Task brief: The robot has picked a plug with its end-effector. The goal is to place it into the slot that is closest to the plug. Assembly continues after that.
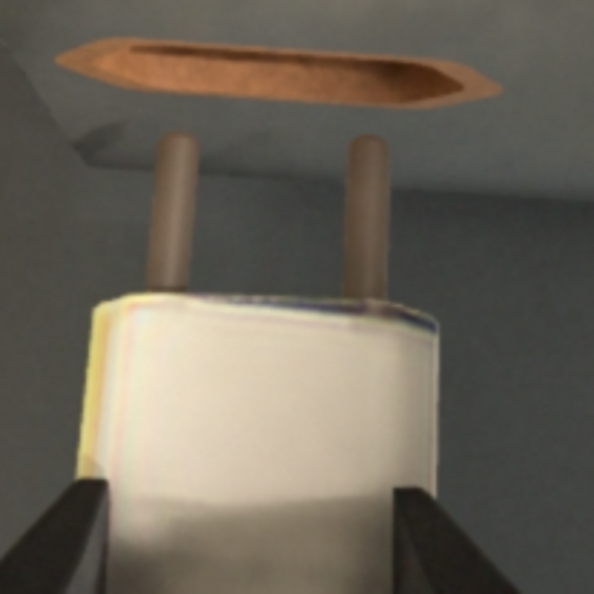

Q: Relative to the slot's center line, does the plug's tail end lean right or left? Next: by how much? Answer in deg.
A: right, 0.4°

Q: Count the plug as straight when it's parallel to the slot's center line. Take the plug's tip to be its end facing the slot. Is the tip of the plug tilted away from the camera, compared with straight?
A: Yes

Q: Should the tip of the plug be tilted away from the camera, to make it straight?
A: No
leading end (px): (273, 135)
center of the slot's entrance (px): (278, 76)
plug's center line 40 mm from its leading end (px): (250, 533)
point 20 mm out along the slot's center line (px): (266, 268)
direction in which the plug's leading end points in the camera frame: [0.06, -0.94, 0.33]
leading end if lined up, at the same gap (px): (275, 132)
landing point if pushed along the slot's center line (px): (277, 79)
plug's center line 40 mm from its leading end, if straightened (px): (248, 531)
